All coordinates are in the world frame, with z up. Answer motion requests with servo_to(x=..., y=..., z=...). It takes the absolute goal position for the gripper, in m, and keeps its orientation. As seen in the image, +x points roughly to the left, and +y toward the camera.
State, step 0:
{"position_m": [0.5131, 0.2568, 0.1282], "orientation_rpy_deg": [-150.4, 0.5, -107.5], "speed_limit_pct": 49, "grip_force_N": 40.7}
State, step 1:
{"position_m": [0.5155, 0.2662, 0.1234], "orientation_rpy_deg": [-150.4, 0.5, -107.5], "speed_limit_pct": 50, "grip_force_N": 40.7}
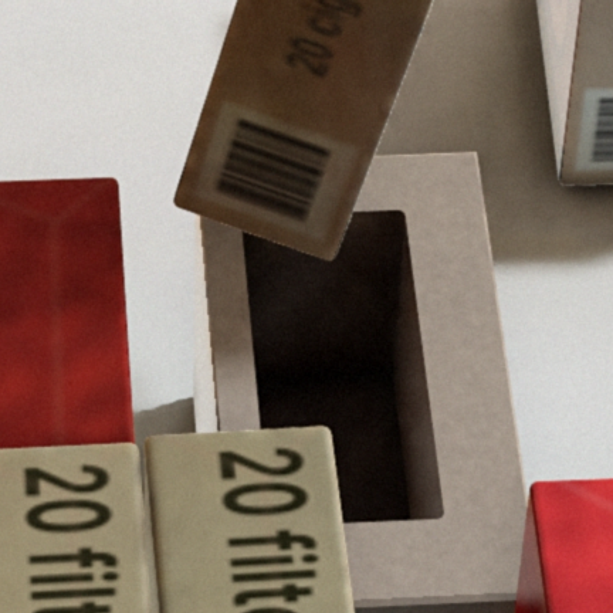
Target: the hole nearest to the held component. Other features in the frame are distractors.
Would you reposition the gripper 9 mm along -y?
servo_to(x=0.5155, y=0.2572, z=0.1234)
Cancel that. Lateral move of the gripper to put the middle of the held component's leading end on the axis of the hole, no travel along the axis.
servo_to(x=0.5110, y=0.2862, z=0.1234)
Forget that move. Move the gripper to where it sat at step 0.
servo_to(x=0.5131, y=0.2568, z=0.1282)
